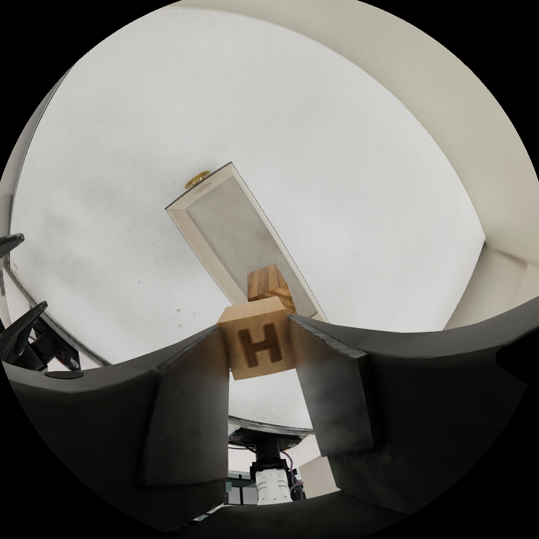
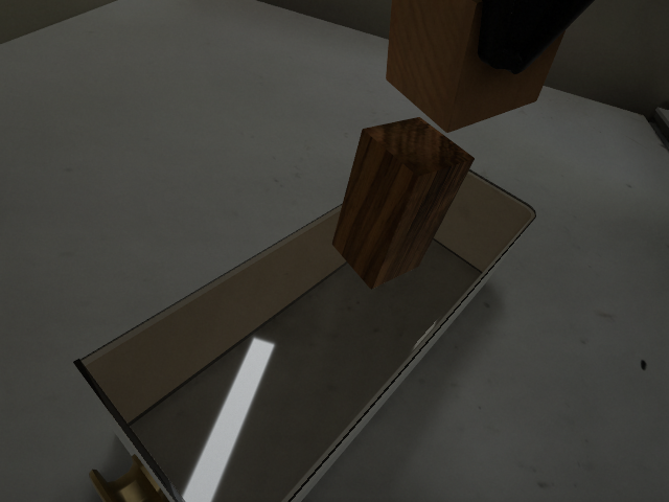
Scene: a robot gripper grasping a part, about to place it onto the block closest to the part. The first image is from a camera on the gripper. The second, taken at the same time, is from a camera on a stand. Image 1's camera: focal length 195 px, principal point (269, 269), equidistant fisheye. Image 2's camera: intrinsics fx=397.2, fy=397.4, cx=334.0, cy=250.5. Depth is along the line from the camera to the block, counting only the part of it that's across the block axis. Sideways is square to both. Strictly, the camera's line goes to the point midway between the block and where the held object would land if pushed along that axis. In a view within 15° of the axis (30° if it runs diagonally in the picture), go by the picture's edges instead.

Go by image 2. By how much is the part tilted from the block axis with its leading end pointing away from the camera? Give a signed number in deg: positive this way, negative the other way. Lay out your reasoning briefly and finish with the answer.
If it were straight, the part would be seen about 70° from end-on
It's seen about 61° from end-on
Its back end leans 70 - 61 = 9° nearer to the camera, so its leading end points further from the camera
So: 9

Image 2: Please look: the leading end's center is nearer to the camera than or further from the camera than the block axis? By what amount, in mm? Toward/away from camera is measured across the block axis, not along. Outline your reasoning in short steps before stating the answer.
Image 2: leading end at (458, 90), block at (419, 143)
Image 1: leading end at (257, 325), block at (274, 309)
Let g be the gap along the axis, d the offset away from image 2's camera, and s the offset to the right in image 2
s ≈ 5.0 mm
In image 2 it looks 16.6 mm out along the axis: 0.89 g + 0.46 d - 0.01 s = 16.6
In image 1 it looks -12.0 mm across the axis (right is positive): 0.62 d - 0.78 s = -12.0
Solving: g = 25.5 mm, d = -13.1 mm
So: Nearer, 13.1 mm

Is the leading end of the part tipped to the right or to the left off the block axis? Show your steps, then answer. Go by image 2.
Leading end at (458, 90)
20 mm back along its center line: (476, 12)
If it were straight, that would be at (491, 11)
The difference has a component of 14.1 px to the left
At about 4.2 px/mm, that's 14.1 / 4.2 = 3.4 mm
Its back end leans asin(3.4 / 20) = 10° that way, so its leading end points to the right
So: Right

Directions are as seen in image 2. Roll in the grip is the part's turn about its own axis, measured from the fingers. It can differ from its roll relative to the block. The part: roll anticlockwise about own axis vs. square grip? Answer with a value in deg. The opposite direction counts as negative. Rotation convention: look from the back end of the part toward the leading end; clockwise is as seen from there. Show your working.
Across its leading end, its midline runs from (413, 105) to (499, 76)
Square in the fingers, that would run from (410, 102) to (503, 79)
So it's rolled about 6° anticlockwise
So: 6

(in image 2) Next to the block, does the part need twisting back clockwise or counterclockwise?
counterclockwise

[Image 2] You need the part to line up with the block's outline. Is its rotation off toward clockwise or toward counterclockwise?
It's off toward clockwise.

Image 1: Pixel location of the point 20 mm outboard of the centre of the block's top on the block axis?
(278, 324)

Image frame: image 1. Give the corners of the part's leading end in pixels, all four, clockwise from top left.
(225, 306), (277, 295), (287, 342), (238, 353)

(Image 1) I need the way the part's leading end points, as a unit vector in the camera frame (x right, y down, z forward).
[-0.08, -0.05, 1.00]

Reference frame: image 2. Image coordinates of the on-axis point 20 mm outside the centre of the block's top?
(440, 87)

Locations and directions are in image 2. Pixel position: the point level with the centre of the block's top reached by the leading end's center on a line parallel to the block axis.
(425, 166)

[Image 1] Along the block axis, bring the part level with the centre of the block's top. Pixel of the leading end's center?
(255, 305)
